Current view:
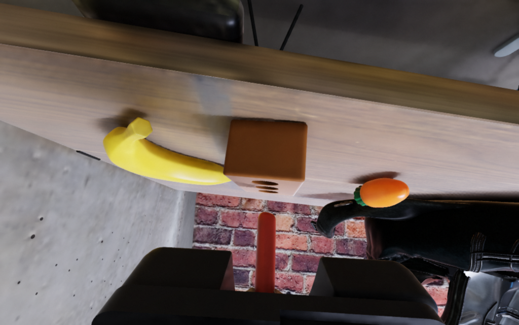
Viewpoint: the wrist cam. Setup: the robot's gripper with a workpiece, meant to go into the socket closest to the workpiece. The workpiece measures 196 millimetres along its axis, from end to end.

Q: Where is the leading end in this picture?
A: (266, 214)
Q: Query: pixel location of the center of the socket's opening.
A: (266, 187)
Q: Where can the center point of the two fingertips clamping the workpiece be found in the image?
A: (262, 294)
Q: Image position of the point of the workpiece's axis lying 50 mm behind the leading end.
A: (259, 279)
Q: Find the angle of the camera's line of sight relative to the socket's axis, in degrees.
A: 82.4°
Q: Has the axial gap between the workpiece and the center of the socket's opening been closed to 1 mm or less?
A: no
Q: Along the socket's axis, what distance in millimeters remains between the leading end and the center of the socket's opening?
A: 22.0 mm
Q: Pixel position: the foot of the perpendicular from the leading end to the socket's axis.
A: (264, 213)
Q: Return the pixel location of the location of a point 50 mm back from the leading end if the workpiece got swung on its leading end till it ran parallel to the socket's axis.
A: (260, 279)
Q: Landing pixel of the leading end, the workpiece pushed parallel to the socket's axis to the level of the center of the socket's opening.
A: (269, 188)
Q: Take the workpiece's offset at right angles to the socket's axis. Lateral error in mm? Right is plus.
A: 2.2 mm
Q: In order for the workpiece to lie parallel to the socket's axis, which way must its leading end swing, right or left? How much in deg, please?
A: left, 1.4°
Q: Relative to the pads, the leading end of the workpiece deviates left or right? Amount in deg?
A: right, 4.4°
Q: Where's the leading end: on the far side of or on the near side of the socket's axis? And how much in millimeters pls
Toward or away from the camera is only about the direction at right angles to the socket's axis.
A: Unclear from this view: somewhere between 8.0 mm to the near side and 19.0 mm to the far side. A closer look or another angle would help.
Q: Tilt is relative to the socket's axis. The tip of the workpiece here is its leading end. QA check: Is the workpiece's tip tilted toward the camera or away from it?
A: The tip is tilted 28.7° away from the camera.
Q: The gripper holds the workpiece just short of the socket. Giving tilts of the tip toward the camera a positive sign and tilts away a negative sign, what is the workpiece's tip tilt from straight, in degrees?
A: -28.7°
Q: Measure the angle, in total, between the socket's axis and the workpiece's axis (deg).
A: 28.7°
